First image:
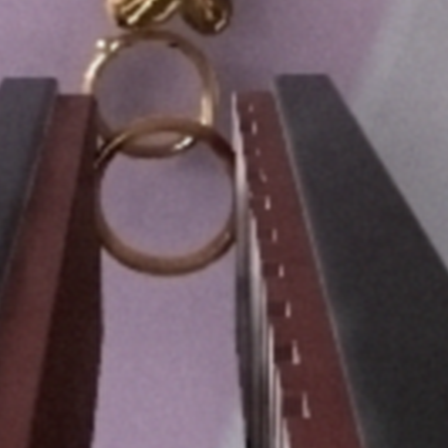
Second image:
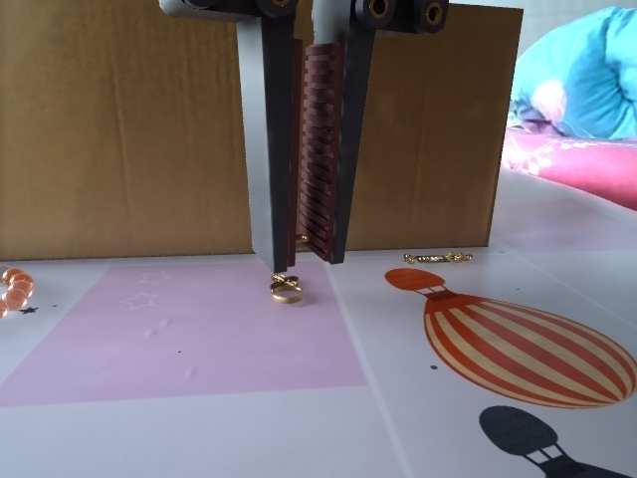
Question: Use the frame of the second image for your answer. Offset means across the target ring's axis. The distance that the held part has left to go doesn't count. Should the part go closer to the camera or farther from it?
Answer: Farther
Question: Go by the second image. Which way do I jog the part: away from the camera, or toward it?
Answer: away
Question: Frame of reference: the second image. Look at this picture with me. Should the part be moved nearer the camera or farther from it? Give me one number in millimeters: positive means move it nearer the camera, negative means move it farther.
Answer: -1 mm
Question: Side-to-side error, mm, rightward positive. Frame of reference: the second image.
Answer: 3 mm
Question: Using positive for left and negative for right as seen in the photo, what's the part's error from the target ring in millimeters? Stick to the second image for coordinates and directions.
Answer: -3 mm
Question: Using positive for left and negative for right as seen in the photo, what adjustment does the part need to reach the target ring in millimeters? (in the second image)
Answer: +3 mm
